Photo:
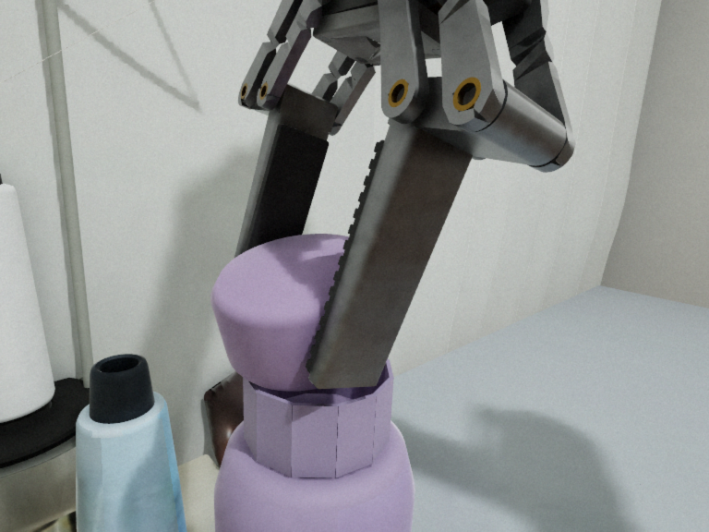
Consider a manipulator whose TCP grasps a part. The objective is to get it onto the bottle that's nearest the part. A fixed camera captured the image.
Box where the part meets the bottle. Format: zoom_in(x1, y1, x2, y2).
zoom_in(150, 180, 470, 500)
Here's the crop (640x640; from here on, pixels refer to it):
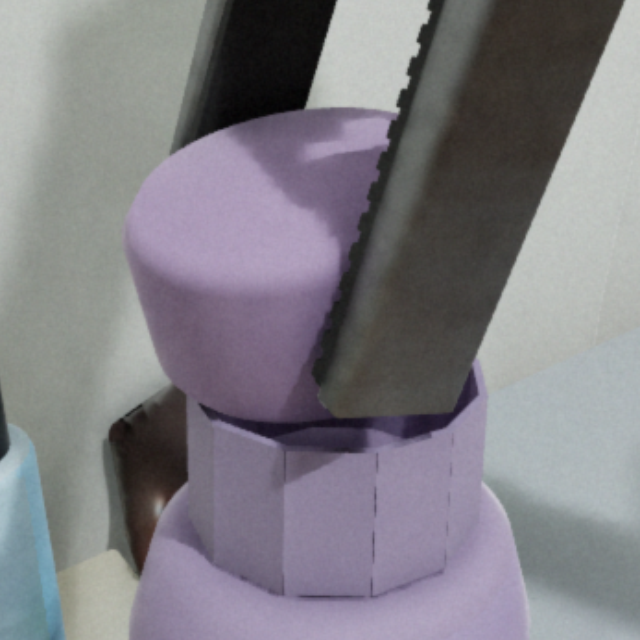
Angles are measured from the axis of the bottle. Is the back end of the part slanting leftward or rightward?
It slants leftward.
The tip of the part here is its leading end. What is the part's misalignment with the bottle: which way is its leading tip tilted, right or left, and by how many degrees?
Right, 10 degrees
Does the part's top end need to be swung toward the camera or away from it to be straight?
The top end needs to be swung away from the camera.
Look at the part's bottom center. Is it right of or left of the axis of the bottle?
left
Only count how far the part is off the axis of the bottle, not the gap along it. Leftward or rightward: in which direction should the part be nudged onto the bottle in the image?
Rightward
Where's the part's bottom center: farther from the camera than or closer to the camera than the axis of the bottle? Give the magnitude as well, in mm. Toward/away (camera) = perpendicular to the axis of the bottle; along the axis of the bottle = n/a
7.1 mm farther
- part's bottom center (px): [320, 308]
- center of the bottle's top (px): [340, 373]
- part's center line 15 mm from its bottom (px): [307, 235]
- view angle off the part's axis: 54 deg
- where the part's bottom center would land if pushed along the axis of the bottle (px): [319, 354]
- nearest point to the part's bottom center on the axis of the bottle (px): [341, 325]
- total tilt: 17 deg
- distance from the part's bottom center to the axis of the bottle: 7.9 mm
